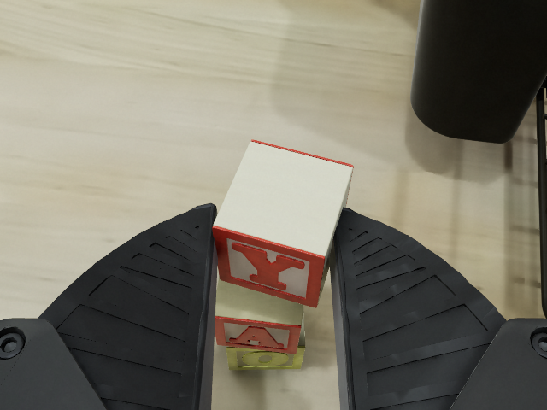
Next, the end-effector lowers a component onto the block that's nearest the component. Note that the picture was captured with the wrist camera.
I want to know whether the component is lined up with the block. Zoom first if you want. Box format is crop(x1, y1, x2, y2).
crop(180, 180, 380, 380)
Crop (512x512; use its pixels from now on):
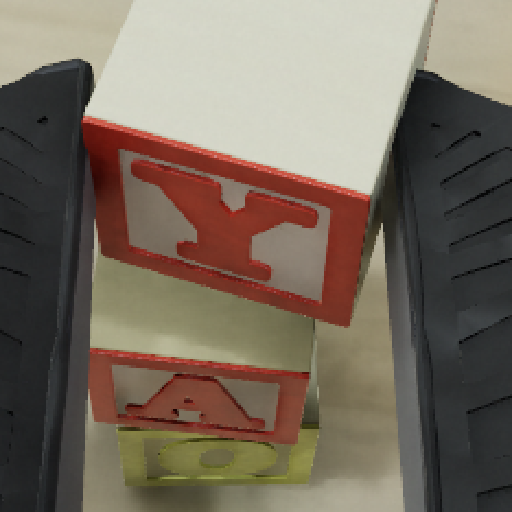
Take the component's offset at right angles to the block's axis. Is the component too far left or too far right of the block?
right
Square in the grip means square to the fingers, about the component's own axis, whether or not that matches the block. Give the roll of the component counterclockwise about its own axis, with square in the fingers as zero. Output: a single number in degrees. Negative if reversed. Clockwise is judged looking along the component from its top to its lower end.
-18
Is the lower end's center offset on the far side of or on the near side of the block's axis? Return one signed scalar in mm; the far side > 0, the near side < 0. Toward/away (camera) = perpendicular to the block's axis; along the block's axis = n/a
-1.4
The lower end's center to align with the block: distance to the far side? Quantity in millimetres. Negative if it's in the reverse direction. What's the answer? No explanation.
1.4
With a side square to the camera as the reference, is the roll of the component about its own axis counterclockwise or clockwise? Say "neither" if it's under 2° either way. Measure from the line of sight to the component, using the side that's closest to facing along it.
Clockwise
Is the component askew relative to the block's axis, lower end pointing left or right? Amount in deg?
1° right
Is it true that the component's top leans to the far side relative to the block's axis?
Yes
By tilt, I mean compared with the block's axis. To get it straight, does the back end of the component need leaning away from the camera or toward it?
Toward the camera
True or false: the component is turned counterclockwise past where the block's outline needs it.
False
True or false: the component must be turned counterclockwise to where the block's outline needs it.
True
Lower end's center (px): (263, 180)
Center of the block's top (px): (209, 255)
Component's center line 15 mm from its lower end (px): (266, 111)
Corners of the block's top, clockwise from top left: (115, 141), (330, 165), (310, 379), (79, 352)
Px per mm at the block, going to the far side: 7.1
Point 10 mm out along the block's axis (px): (210, 224)
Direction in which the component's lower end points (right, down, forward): [-0.01, 0.56, 0.83]
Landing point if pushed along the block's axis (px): (255, 268)
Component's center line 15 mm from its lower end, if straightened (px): (268, 119)
